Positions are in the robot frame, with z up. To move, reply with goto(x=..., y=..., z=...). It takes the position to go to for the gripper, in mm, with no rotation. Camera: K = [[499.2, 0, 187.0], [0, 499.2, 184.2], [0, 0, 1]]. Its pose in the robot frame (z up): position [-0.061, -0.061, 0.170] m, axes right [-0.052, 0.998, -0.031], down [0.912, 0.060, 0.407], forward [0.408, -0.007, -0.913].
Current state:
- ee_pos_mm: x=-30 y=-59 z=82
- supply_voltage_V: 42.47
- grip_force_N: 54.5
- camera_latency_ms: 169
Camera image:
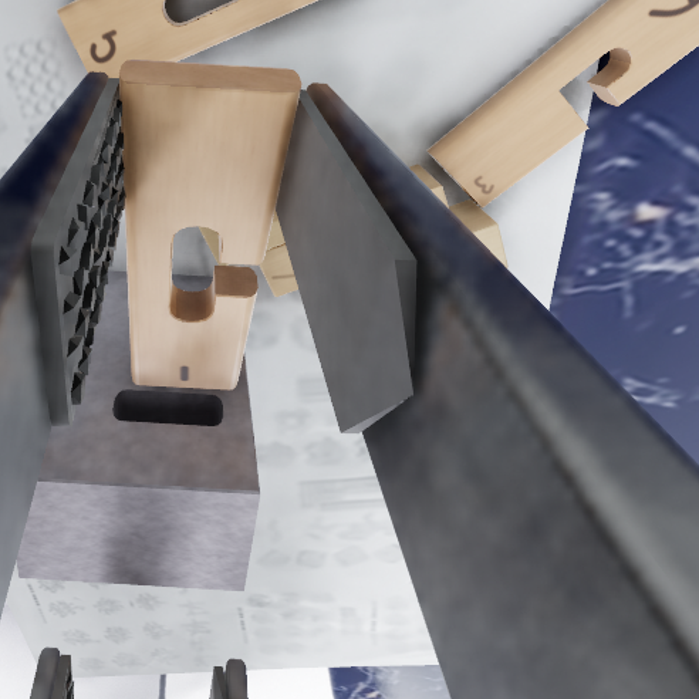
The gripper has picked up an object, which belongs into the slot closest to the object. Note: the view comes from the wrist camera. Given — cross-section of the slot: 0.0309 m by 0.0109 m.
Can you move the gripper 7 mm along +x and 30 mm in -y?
goto(x=-23, y=-89, z=82)
